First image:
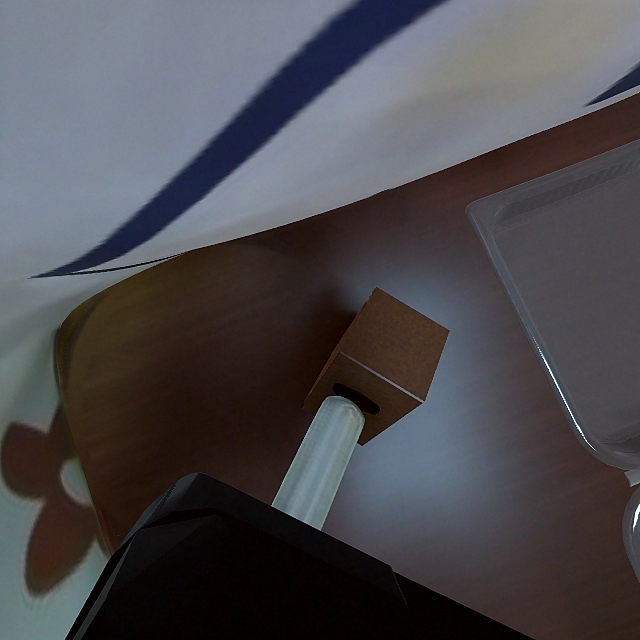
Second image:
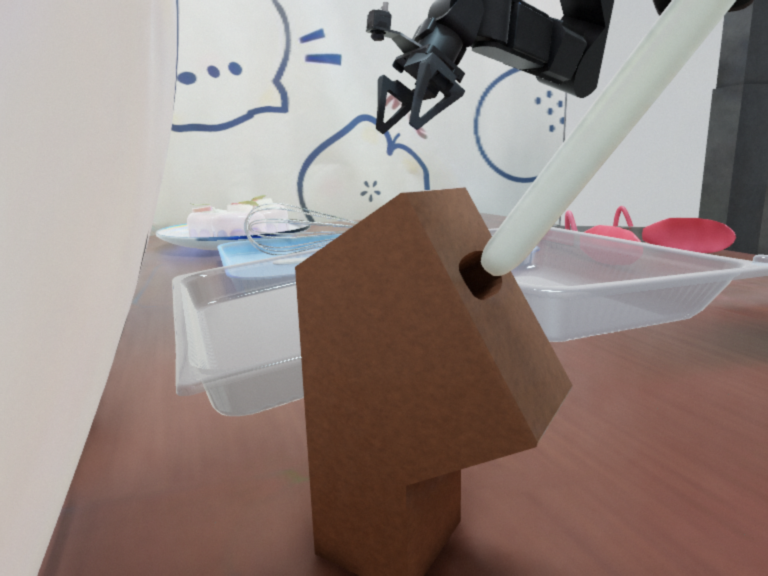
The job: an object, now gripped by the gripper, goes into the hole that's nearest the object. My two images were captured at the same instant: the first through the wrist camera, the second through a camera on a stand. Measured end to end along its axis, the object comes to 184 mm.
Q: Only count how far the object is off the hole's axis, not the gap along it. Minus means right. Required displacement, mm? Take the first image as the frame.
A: -1.9 mm

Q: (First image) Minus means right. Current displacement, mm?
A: 1.9 mm

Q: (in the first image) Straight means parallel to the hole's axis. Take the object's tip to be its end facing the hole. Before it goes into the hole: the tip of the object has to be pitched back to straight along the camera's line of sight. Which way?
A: Toward the lens
